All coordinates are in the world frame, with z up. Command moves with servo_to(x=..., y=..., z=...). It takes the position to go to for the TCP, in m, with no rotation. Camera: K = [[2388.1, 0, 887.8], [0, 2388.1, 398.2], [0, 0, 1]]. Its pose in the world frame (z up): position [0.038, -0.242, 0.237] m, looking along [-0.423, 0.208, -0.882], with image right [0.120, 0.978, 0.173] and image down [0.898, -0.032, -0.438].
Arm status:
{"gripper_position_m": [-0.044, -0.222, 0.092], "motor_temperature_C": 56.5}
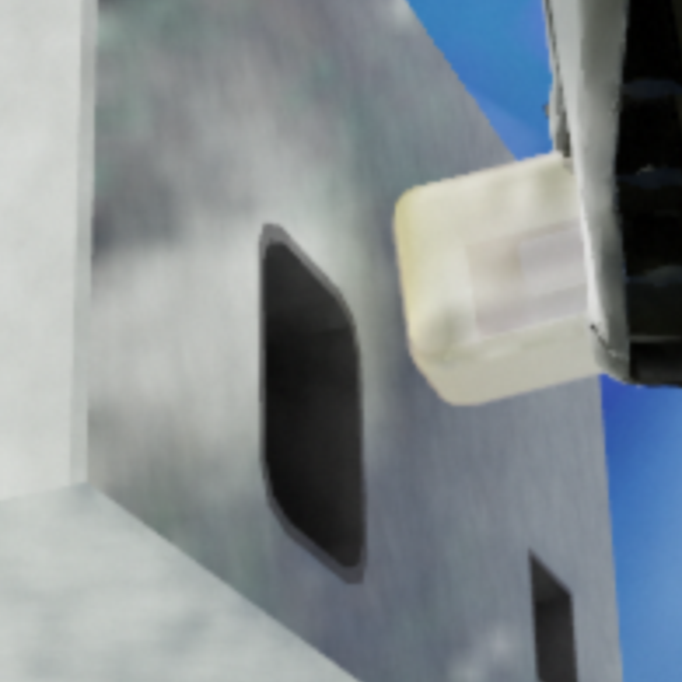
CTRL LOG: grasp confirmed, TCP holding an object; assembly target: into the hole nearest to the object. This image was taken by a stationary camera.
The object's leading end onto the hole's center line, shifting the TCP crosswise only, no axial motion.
servo_to(x=-0.032, y=-0.226, z=0.102)

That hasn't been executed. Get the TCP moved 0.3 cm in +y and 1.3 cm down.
servo_to(x=-0.044, y=-0.219, z=0.079)
